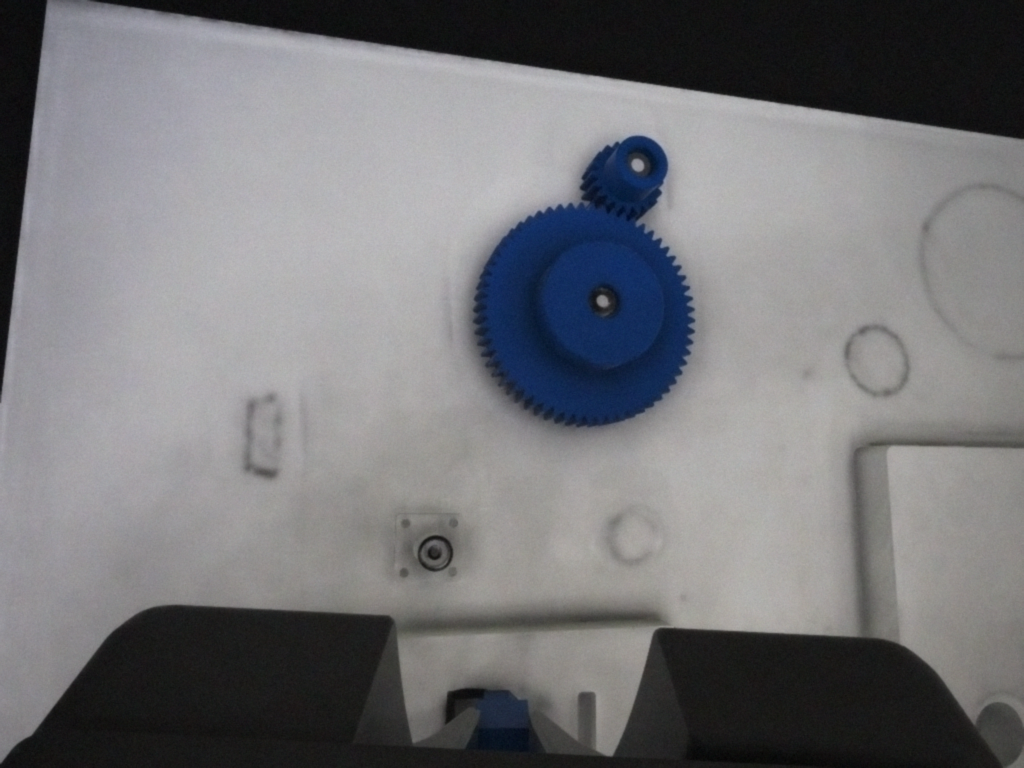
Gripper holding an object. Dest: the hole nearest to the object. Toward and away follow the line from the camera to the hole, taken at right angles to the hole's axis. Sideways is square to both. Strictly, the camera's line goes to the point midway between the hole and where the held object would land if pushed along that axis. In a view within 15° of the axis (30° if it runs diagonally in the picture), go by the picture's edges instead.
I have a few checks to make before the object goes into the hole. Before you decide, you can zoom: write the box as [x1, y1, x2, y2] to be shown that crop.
[420, 618, 570, 768]
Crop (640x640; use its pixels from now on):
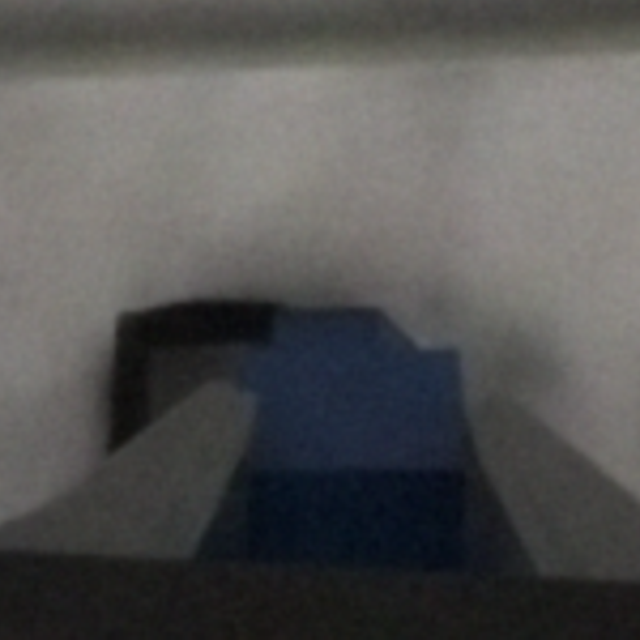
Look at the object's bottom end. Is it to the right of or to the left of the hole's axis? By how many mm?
right, 7 mm
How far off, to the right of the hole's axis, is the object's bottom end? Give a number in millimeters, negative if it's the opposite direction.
7
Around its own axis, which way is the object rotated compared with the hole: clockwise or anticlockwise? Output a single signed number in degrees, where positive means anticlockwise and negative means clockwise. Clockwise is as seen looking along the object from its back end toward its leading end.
1
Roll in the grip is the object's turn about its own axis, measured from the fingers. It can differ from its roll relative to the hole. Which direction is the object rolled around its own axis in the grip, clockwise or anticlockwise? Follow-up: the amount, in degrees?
anticlockwise, 3°
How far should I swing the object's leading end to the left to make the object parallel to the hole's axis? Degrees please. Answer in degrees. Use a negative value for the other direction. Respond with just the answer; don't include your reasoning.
13
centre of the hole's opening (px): (232, 514)
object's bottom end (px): (355, 466)
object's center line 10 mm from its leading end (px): (353, 548)
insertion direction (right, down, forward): [-0.23, 0.14, 0.96]
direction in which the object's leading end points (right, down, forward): [0.00, 0.07, 1.00]
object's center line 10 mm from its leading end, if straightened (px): (395, 532)
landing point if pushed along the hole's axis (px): (345, 451)
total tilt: 13°
